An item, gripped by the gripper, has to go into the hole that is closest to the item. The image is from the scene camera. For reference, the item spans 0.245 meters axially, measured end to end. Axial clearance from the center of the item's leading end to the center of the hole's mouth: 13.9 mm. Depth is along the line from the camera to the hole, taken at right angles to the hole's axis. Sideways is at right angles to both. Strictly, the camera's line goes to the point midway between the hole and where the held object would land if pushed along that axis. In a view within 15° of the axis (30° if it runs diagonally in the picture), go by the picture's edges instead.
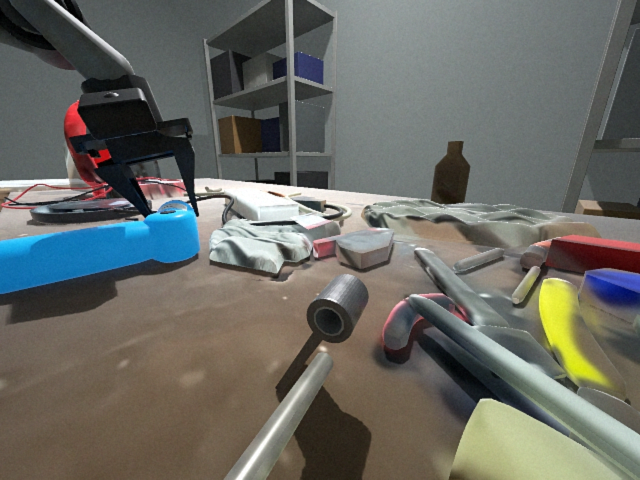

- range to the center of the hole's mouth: 8.4 cm
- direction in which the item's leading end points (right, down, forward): [0.40, -0.15, 0.90]
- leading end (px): (324,361)
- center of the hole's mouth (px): (328,321)
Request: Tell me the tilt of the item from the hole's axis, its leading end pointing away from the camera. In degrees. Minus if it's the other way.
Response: +6.6
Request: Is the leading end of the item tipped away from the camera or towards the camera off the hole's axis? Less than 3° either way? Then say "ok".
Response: away
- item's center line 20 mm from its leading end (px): (283,422)
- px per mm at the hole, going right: 3.3
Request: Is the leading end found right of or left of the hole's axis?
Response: right
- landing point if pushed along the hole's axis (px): (342,330)
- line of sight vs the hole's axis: 40.4°
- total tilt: 7.2°
